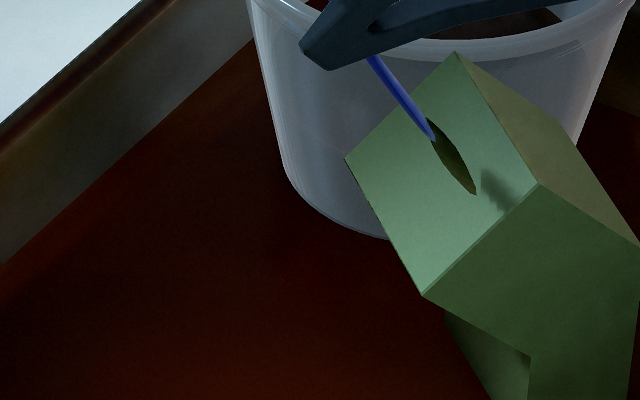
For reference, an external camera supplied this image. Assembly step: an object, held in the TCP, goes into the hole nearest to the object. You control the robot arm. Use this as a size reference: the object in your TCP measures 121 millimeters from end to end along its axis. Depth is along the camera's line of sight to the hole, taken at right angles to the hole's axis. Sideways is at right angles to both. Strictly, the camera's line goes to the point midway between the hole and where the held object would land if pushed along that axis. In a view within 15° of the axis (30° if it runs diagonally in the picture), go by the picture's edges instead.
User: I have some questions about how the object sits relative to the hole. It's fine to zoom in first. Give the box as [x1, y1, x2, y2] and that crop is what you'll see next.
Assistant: [180, 0, 570, 390]
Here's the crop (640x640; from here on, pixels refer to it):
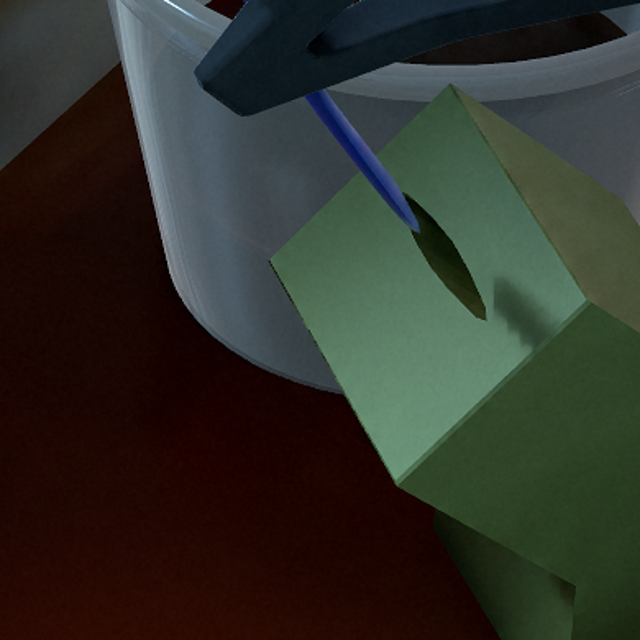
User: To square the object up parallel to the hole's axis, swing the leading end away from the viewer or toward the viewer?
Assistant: toward
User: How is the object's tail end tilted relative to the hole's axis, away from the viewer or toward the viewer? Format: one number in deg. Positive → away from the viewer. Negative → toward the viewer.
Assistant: -19
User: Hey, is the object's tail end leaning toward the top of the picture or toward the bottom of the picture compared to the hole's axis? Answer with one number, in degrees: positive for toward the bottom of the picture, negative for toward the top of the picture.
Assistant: -10
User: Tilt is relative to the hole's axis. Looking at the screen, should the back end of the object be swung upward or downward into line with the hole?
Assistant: downward
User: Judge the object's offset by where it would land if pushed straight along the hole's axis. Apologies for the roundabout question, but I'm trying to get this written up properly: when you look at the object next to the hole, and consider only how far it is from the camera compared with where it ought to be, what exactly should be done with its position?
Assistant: Move it farther from the camera
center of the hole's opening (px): (441, 254)
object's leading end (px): (388, 188)
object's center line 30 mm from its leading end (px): (334, 112)
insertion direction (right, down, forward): [0.63, 0.36, 0.69]
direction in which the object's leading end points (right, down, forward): [0.31, 0.37, 0.88]
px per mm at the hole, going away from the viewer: 4.3
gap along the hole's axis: 25.2 mm
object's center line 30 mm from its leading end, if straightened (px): (272, 115)
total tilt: 21 degrees
